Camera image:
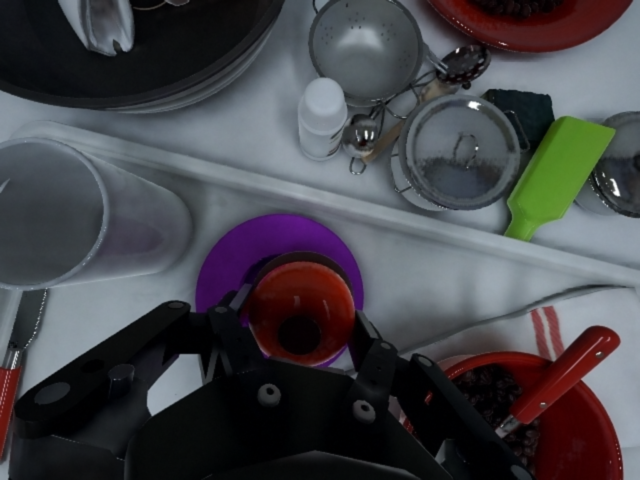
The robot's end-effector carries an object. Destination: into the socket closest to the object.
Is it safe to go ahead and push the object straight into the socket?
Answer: Not yet. Swing the object's back end 16 deg up in the image, pivoting on its leading end. Move the object 20 mm left and 5 mm down in the image. Then slide it straight in.
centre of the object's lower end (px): (303, 299)
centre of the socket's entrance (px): (280, 296)
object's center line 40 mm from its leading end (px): (300, 334)
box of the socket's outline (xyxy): [237, 254, 322, 340]
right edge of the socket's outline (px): (323, 296)
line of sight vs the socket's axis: 12 deg
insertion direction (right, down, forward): [-0.05, 0.05, 1.00]
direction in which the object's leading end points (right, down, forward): [-0.03, -0.23, 0.97]

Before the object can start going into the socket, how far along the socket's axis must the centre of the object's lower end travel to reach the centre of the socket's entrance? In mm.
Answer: Can't tell exactly from nearly end-on: about 35 to 58 mm. A look from the side would help.
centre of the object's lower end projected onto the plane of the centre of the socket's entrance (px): (304, 290)
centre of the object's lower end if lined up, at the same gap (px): (274, 307)
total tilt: 16 deg
